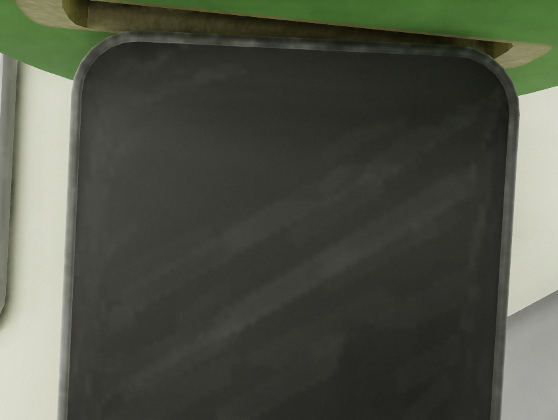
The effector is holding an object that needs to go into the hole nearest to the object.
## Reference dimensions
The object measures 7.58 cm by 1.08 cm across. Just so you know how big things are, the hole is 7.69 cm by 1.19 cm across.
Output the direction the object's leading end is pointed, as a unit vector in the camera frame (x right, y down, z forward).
[0.05, -1.00, -0.02]
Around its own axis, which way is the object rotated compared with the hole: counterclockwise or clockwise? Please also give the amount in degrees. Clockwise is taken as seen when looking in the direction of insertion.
counterclockwise, 9.4 degrees
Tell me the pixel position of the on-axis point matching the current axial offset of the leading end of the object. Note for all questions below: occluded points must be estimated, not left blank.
(295, 42)
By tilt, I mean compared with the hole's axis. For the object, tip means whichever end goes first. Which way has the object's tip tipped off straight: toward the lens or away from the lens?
Toward the lens, by 4.0°.
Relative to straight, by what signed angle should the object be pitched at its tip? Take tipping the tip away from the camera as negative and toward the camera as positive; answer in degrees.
-4.0°
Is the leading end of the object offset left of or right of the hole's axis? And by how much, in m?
right, 0.0002 m
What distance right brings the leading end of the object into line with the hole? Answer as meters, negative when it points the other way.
-0.0002
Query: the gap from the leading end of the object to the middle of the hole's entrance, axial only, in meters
0.0012 m
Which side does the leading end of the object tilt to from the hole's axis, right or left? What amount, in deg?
right, 0.7 degrees
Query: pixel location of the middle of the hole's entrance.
(296, 35)
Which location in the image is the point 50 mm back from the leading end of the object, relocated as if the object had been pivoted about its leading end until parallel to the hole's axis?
(285, 332)
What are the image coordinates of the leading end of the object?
(296, 42)
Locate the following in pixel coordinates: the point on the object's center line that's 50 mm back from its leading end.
(281, 327)
